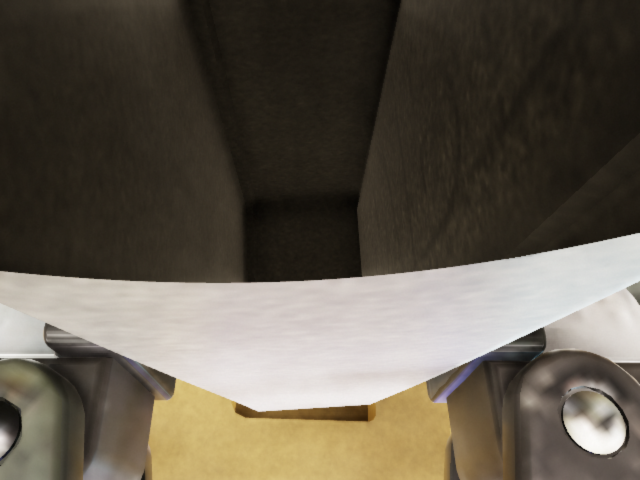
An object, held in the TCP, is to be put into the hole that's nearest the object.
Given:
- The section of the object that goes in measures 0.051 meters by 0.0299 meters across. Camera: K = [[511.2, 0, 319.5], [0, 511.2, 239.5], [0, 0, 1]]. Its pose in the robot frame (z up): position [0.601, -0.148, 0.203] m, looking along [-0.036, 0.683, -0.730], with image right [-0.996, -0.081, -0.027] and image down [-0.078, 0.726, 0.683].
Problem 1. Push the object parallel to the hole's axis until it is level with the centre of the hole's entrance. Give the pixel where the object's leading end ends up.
(306, 306)

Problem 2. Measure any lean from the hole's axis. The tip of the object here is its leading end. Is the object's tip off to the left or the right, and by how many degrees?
The right, 2°

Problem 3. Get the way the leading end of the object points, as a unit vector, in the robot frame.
[-0.05, 0.90, -0.44]

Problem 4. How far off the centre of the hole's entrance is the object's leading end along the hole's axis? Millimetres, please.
5 mm

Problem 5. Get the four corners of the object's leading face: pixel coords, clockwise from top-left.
(246, 208), (358, 202), (377, 400), (248, 408)

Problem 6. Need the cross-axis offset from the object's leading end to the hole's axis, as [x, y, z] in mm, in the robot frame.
[-0.3, -0.1, -0.4]

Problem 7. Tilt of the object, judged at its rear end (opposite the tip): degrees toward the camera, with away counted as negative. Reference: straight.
9°

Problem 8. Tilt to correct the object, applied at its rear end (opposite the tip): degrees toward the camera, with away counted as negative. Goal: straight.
-9°

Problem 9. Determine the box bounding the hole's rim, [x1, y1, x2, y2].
[227, 209, 379, 421]

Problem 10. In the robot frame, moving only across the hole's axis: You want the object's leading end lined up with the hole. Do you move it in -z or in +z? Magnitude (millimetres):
0 mm

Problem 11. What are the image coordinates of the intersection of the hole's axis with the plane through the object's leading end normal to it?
(308, 296)

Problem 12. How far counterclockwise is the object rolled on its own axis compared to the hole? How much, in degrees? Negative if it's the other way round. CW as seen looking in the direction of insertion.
5

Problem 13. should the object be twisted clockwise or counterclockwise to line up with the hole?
clockwise

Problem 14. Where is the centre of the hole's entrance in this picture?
(307, 304)

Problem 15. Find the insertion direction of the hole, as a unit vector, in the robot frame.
[0.00, 0.96, -0.29]

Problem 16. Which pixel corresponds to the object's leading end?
(307, 297)
